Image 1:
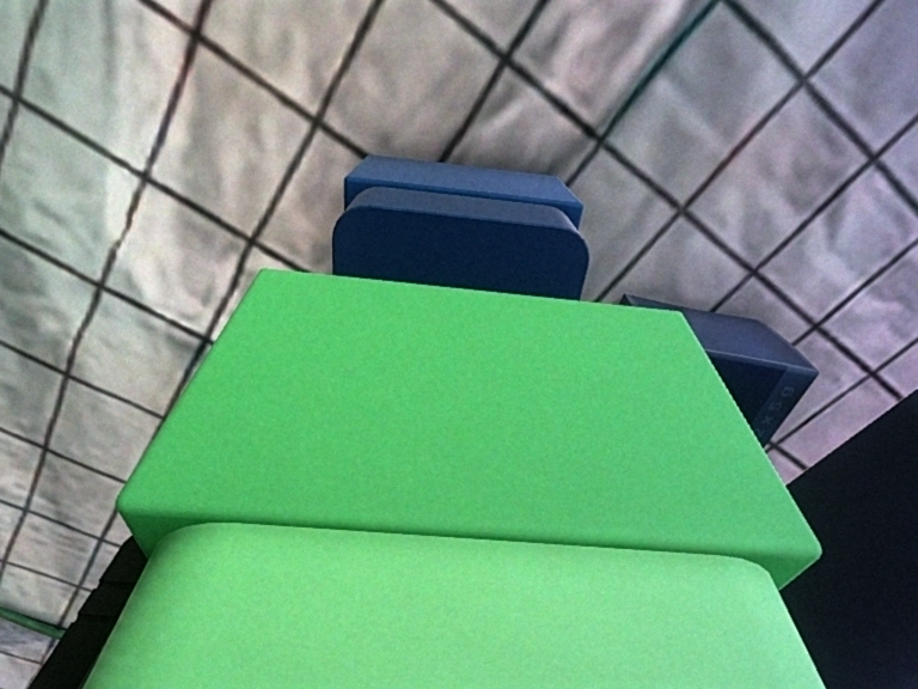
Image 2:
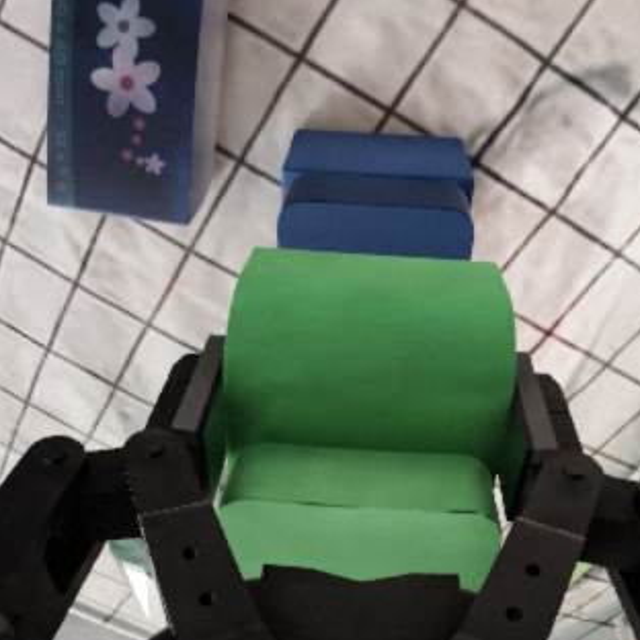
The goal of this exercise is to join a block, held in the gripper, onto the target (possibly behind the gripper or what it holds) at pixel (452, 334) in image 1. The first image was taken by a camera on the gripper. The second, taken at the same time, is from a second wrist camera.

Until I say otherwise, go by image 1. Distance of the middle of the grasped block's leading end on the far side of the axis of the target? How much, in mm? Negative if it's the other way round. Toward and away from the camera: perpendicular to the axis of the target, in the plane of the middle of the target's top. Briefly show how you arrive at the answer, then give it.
Image 1: leading end at (453, 428), target at (452, 334)
Image 2: leading end at (367, 361), target at (372, 289)
Let g be the gap along the axis, d the offset away from image 1's camera, and s the offset to the right in image 1
s ≈ 0.5 mm
In image 1 it looks 17.7 mm out along the axis: 0.48 g + 0.88 d = 17.7
In image 2 it looks 19.7 mm out along the axis: 0.55 g - 0.83 d + 0.06 s = 19.7
Solving: g = 36.3 mm, d = 0.3 mm
Answer: +0.3
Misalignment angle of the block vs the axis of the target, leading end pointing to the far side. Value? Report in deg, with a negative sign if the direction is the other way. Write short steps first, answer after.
Leading end at (453, 428)
30 mm back along its center line: (450, 596)
If it were straight, that would be at (452, 575)
The difference has a component of 23.6 px to the far side
At about 4.57 px/mm, that's 23.6 / 4.57 = 5.2 mm
Its tail end leans asin(5.2 / 30) = 10° that way, so its leading end points to the near side
Answer: -10
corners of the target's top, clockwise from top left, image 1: (329, 199), (600, 230), (546, 435), (333, 417)
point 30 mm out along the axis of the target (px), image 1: (451, 406)
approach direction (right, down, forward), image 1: [0.00, -0.50, 0.87]
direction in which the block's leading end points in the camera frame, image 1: [0.01, -0.64, 0.77]
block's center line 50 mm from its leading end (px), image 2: (362, 479)
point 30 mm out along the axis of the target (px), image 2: (370, 348)
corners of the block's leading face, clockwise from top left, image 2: (253, 245), (497, 261), (467, 457), (254, 443)
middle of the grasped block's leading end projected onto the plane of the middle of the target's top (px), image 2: (370, 288)
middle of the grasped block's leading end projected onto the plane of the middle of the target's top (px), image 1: (454, 335)
